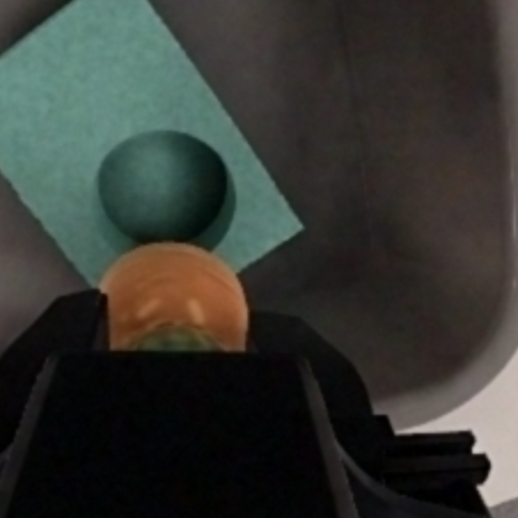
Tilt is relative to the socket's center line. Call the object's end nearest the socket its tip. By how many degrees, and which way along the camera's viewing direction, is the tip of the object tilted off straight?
7.9° toward the camera

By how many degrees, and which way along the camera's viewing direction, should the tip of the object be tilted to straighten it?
7.9° away from the camera

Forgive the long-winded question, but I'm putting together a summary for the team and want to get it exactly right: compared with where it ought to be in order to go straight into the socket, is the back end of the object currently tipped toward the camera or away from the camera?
Away

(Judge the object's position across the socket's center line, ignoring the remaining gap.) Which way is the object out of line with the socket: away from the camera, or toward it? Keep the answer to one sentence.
It is out of line away from the camera.

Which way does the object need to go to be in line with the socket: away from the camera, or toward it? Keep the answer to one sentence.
It needs to go toward the camera.

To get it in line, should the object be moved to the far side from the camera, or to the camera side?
To the camera side, 21.6 mm.
